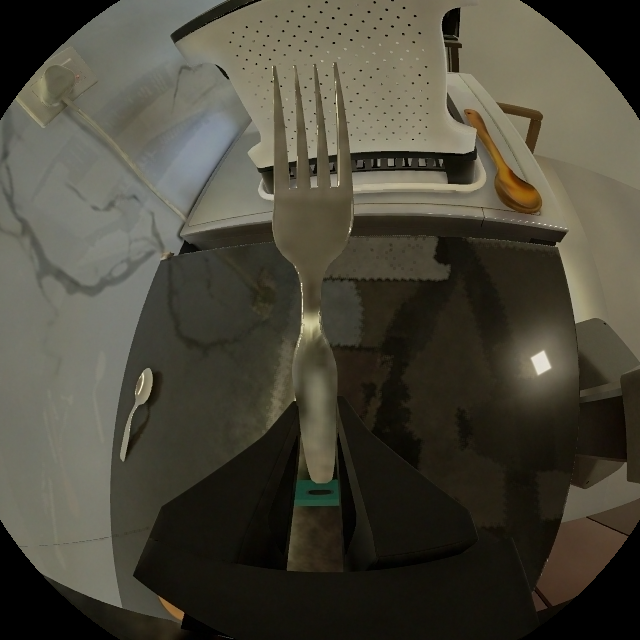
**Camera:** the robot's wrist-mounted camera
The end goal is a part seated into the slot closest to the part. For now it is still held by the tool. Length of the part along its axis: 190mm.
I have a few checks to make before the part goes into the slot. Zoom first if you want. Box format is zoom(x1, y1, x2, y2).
zoom(280, 420, 380, 520)
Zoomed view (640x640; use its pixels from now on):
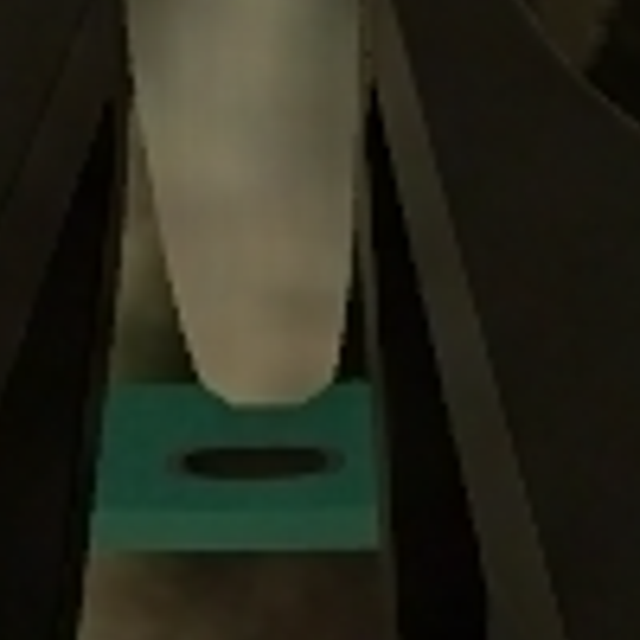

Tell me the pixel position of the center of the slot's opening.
(254, 463)

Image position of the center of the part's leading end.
(269, 403)

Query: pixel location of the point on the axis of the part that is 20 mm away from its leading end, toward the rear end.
(261, 287)

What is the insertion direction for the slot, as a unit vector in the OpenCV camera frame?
[0.11, 0.74, 0.67]

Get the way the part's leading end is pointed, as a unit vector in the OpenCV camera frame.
[0.04, 0.91, 0.42]

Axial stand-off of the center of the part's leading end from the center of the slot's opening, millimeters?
Can't tell exactly from nearly end-on: roughly 30 to 50 mm. A side view would help.

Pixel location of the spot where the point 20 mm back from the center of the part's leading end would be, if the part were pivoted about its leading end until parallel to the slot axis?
(243, 353)

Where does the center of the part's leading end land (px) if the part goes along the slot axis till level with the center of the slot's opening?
(300, 461)

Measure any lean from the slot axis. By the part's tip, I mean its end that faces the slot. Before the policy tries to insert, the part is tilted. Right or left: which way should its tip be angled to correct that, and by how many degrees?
Right, 3.7 degrees

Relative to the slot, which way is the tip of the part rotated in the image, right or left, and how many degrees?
Left, 3.7 degrees

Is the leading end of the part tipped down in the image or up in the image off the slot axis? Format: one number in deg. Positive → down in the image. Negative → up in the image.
17.4

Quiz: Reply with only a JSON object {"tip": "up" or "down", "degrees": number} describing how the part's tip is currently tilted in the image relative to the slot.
{"tip": "down", "degrees": 17.4}

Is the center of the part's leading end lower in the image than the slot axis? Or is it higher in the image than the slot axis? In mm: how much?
0.1 mm higher

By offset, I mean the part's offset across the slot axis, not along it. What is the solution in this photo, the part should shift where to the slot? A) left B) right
A

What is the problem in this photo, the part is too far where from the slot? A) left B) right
B
